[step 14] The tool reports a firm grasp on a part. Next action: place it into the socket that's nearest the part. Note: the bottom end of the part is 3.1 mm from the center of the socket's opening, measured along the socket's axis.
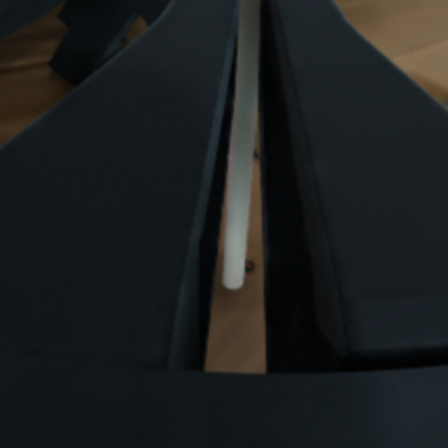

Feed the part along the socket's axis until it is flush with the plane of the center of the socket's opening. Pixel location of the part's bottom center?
[230, 289]
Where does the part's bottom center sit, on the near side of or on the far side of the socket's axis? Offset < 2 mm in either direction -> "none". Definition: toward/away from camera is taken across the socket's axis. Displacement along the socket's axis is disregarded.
Near side
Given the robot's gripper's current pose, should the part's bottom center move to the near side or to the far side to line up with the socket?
Far side
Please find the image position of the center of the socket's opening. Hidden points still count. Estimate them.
[245, 265]
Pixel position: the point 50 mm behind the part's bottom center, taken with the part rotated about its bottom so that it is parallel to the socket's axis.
[271, 142]
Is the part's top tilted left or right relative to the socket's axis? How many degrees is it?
Left, 5°
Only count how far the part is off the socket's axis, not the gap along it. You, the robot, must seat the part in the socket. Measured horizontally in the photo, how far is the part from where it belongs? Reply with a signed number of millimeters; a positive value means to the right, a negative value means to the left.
-1.8 mm
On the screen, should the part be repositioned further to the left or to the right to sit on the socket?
It should be repositioned further to the right.
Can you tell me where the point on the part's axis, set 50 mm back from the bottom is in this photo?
[240, 155]
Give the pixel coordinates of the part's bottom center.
[232, 282]
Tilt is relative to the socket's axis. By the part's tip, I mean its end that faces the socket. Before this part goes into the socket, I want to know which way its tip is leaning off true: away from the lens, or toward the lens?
Away from the lens
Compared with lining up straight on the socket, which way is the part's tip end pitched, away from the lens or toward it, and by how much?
Away from the lens, 6°
